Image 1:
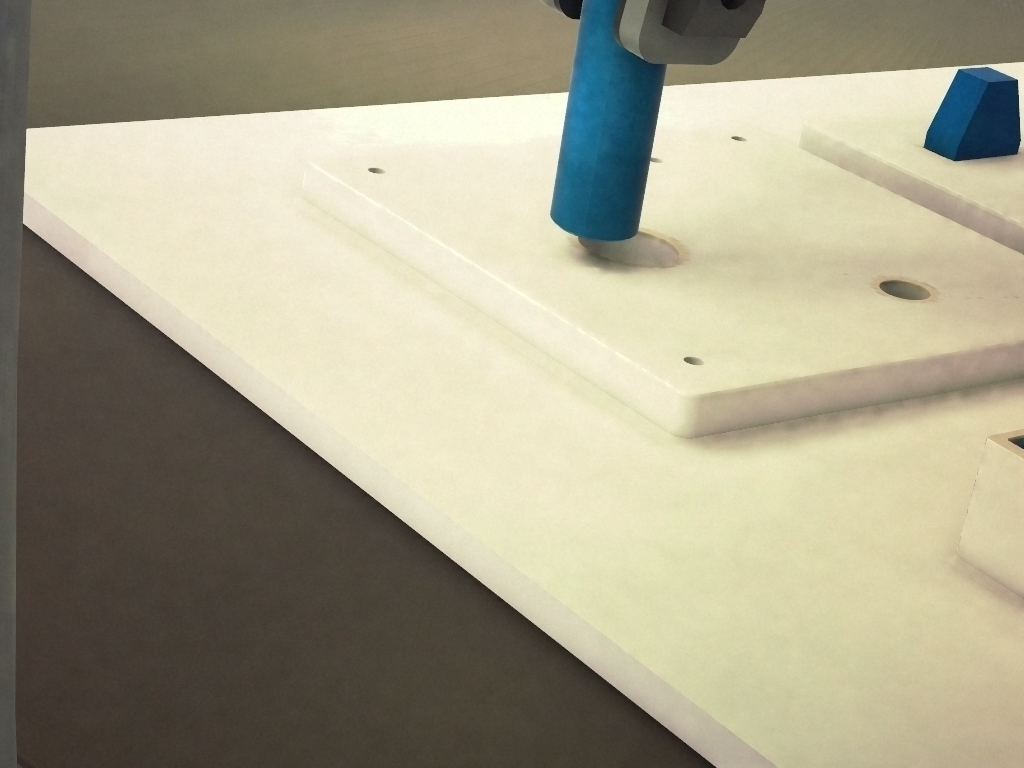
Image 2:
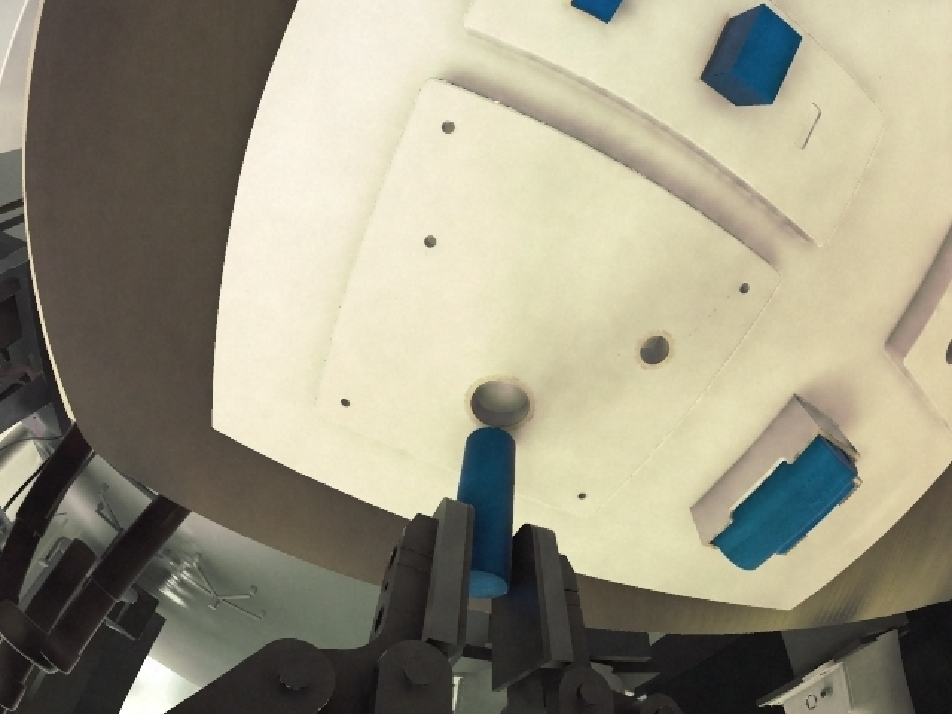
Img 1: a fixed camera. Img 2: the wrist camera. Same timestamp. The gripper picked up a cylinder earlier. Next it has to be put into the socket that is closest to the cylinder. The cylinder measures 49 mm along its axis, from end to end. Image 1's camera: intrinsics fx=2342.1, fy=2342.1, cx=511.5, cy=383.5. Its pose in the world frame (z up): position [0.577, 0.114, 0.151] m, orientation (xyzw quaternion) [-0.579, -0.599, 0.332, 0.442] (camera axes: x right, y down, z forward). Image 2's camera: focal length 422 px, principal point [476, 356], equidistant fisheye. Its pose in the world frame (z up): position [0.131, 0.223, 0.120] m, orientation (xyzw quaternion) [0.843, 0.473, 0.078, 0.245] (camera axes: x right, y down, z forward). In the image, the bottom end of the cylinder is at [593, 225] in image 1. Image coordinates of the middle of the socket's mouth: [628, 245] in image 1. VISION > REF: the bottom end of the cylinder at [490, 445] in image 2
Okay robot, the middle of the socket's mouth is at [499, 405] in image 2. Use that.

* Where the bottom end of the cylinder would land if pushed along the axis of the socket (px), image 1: [588, 256]
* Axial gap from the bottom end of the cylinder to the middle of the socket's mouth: 5.7 mm
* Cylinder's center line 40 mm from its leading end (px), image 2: [480, 554]
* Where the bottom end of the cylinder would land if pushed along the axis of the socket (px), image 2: [491, 433]
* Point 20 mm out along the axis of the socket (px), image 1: [648, 137]

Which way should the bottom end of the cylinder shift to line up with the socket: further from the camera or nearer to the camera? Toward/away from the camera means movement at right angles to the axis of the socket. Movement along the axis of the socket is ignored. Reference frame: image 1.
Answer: Further

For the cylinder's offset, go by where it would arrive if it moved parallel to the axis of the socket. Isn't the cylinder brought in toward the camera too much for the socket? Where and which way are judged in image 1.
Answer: Yes
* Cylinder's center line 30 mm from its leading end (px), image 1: [621, 58]

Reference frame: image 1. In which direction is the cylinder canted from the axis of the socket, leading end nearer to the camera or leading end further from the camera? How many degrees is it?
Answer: Further, 2 deg

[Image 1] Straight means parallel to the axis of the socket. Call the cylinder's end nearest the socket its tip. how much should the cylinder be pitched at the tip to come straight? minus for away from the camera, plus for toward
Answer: +2°
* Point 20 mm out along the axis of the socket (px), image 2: [495, 448]
